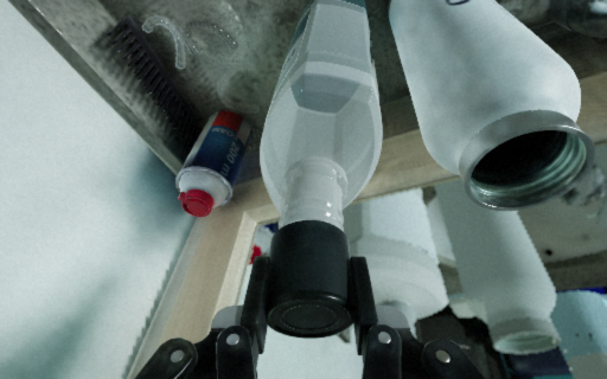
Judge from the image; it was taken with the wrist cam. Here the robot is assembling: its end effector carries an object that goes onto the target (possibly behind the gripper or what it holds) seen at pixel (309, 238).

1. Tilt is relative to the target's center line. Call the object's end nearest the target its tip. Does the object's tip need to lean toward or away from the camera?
It needs to lean toward the camera.
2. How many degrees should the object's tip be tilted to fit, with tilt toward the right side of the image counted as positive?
4°
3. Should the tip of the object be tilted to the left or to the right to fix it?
The tip should be tilted to the right.
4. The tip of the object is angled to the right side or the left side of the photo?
It is angled to the left side.
